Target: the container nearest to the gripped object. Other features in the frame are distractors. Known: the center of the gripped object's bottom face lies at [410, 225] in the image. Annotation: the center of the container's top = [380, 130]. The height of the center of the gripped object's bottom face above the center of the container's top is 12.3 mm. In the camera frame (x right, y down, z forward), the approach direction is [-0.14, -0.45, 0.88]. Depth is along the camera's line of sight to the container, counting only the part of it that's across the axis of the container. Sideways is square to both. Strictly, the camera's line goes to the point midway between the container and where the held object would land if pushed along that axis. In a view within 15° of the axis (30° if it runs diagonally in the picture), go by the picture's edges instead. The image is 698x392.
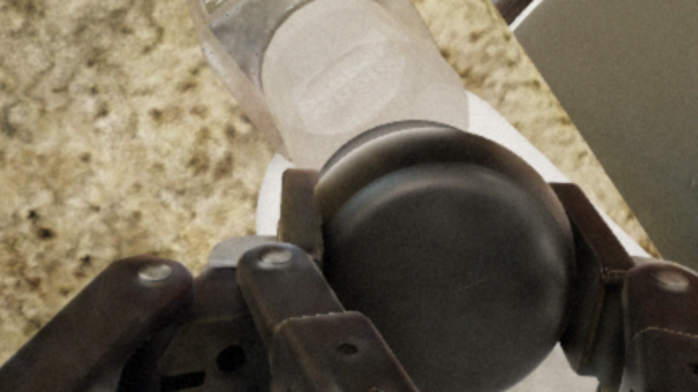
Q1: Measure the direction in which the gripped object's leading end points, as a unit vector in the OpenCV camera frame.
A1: [0.06, -0.26, 0.96]

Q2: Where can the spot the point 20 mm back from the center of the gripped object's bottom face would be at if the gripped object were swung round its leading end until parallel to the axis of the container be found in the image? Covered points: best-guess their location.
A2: [440, 272]

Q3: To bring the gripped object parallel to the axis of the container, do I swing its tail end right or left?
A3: Right

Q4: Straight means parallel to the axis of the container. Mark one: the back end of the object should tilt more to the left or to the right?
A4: right

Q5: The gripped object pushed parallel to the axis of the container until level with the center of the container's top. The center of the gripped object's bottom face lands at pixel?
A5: [394, 200]

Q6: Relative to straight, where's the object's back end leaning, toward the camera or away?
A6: It's leaning toward the camera.

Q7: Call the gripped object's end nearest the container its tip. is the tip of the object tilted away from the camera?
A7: yes

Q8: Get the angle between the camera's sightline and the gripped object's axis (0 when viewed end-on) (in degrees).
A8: 18

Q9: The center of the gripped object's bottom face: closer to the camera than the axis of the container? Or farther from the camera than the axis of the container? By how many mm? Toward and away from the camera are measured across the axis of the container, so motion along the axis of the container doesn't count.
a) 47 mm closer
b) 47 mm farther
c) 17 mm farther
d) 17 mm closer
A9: c
